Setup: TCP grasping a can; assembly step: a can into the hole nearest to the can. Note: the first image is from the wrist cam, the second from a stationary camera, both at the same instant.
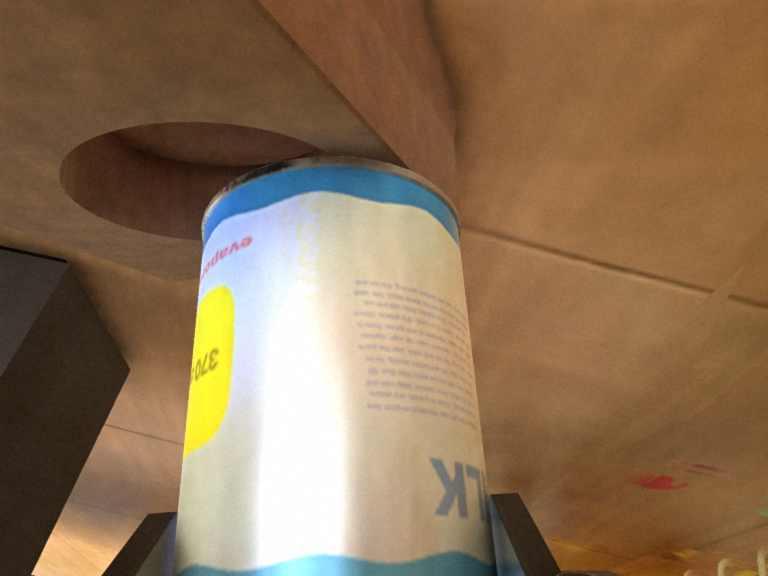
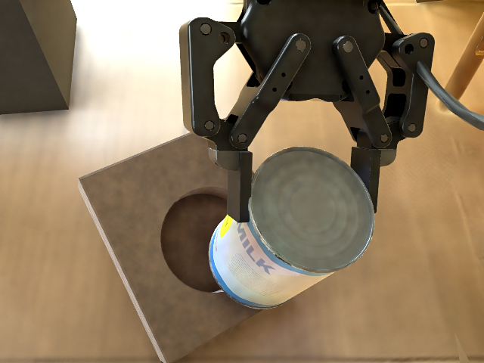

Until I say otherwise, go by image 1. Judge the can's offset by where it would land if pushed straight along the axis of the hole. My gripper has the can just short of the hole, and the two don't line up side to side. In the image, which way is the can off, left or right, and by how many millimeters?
Right, 32.4 mm

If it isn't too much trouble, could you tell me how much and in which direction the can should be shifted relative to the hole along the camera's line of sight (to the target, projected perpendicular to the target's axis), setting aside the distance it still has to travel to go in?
11.1 mm toward the camera

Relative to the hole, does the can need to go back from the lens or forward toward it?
Forward toward the lens, 11.1 mm.

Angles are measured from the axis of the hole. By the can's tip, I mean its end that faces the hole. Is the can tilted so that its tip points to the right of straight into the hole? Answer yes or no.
yes

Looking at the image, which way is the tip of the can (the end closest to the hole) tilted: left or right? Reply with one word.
right

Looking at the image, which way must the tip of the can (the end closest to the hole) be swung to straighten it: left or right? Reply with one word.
left

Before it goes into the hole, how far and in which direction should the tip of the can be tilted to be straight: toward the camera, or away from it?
12° toward the camera

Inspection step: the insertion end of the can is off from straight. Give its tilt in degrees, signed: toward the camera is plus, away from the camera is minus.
-12°
